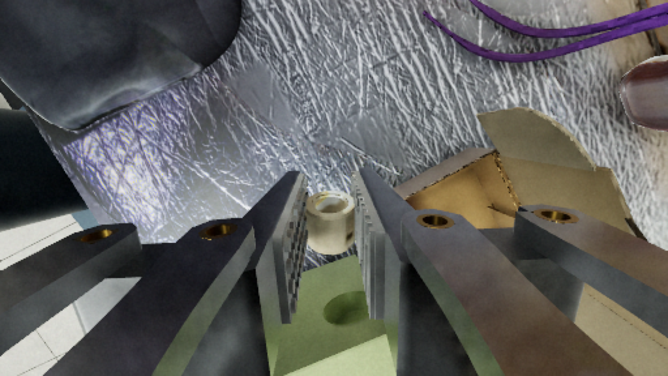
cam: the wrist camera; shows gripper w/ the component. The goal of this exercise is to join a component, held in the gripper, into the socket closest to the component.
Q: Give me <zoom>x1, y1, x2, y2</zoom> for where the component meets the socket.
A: <zoom>200, 116, 460, 376</zoom>
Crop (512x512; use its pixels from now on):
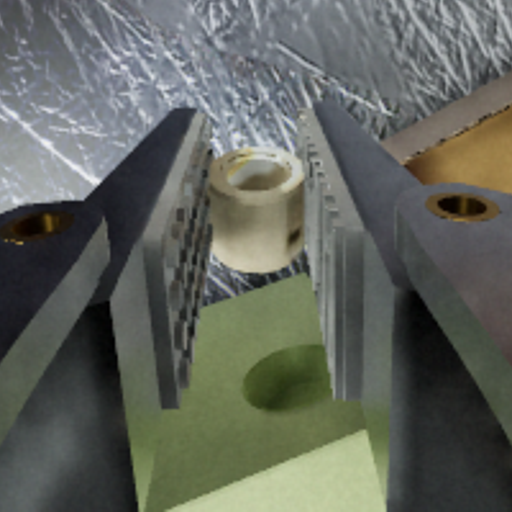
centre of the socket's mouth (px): (293, 374)
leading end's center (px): (258, 241)
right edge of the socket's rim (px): (345, 359)
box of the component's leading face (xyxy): [209, 212, 306, 275]
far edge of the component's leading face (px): (253, 212)
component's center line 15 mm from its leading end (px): (256, 177)
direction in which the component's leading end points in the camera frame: [0.02, 0.87, 0.49]
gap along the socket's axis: 32 mm
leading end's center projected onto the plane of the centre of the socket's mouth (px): (297, 387)
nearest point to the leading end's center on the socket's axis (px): (255, 234)

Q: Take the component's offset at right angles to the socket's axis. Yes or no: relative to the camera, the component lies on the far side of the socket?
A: No

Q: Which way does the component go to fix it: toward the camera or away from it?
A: Away from the camera, 5 mm.

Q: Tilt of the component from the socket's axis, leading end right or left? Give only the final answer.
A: left

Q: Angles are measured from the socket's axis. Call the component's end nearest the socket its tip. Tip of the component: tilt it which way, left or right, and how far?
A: 11° to the right

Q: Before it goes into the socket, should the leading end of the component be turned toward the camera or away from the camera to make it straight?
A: toward
